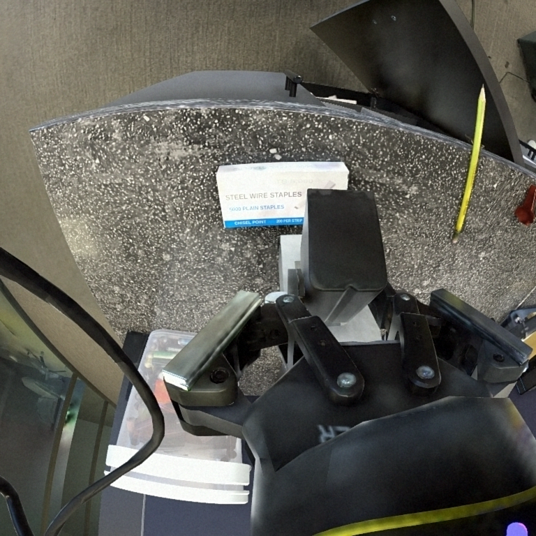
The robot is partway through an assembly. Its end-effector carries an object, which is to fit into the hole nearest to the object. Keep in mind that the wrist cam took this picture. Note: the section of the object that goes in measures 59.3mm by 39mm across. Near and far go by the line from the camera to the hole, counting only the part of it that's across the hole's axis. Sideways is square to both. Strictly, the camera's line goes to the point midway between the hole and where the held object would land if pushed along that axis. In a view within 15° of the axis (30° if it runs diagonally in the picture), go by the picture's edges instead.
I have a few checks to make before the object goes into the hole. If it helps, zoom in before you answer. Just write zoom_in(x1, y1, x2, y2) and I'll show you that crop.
zoom_in(220, 140, 450, 370)
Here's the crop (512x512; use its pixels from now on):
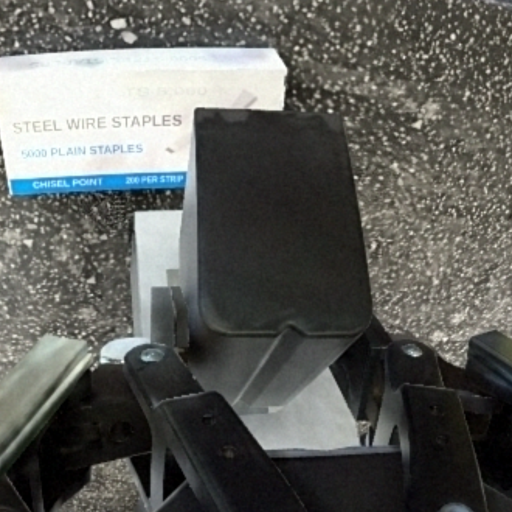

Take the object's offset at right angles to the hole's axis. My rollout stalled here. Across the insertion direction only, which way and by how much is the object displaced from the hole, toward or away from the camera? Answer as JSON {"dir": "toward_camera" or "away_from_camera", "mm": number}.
{"dir": "toward_camera", "mm": 3.0}

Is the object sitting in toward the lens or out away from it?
in

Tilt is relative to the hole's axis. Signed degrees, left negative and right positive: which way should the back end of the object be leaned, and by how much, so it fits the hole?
-3°

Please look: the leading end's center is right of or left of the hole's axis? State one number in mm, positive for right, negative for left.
2.2

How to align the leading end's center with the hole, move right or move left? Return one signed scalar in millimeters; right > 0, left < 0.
-2.2

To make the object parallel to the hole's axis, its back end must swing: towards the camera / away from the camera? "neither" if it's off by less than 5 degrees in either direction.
away

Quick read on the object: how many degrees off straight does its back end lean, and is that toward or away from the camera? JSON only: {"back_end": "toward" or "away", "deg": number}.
{"back_end": "toward", "deg": 8}

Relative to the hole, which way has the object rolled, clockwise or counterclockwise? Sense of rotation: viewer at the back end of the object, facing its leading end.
clockwise

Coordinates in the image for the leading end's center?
[237, 320]

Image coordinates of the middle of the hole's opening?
[225, 337]

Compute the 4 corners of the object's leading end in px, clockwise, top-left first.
[178, 239], [287, 242], [298, 408], [177, 407]

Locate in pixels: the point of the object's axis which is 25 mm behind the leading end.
[250, 291]

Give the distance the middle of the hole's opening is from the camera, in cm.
22.1 cm

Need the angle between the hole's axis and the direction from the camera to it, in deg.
28

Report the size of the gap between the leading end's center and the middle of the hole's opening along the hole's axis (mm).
19.5

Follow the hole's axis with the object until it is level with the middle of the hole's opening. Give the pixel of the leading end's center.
[229, 346]
